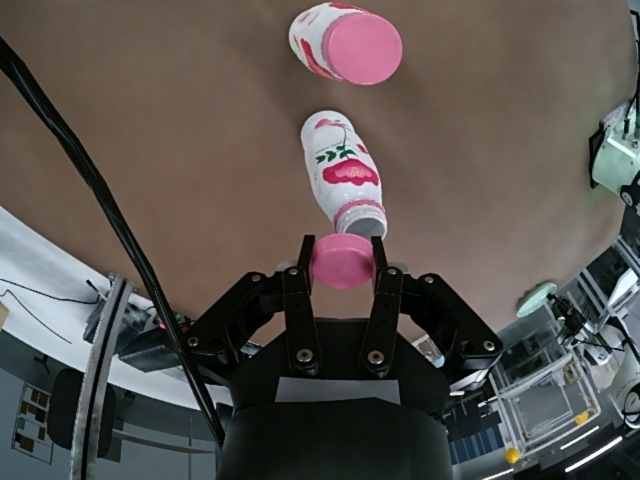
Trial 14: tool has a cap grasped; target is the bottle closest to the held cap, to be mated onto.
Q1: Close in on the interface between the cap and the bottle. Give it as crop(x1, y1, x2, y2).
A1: crop(230, 140, 420, 330)
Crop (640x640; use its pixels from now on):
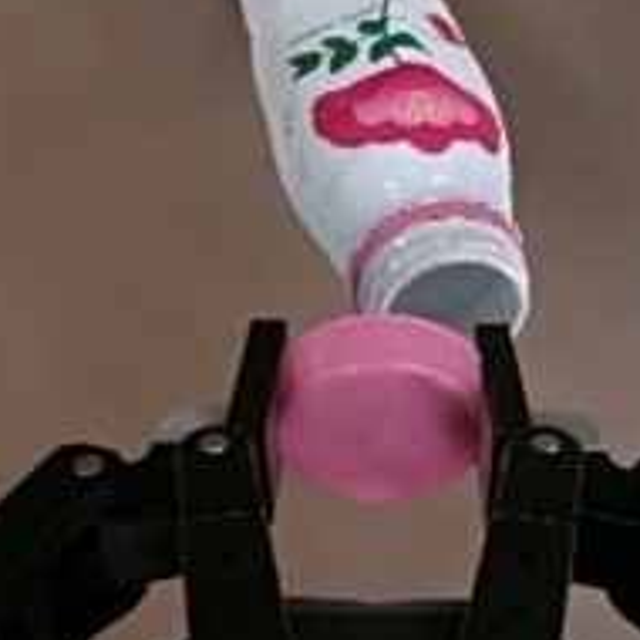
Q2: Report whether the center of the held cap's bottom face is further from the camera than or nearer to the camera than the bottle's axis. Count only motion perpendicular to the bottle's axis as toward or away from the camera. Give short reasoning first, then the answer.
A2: Leading end at [381, 392], bottle at [453, 317]
Gap along the axis ≈ 26.3 mm
Pushed straight on, it lands at [358, 301]
Its miss has a component of 44.0 px nearer to the camera
Scale that way ≈ 3.42 px/mm
Offset = 44.0 / 3.42 = 12.9 mm
Answer: nearer
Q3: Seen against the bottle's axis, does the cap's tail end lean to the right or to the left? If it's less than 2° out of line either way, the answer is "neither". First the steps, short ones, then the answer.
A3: Leading end at [381, 392]
10 mm back along its center line: [380, 433]
If it were straight, that would be at [391, 432]
The difference has a component of 10.1 px to the left
At about 5.52 px/mm, that's 10.1 / 5.52 = 1.8 mm
Its tail end leans asin(1.8 / 10) = 10° that way, so its leading end points to the right
Answer: left
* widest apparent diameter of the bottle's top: 159 px
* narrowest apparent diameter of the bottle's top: 113 px
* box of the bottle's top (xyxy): [374, 254, 529, 374]
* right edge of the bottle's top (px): [529, 294]
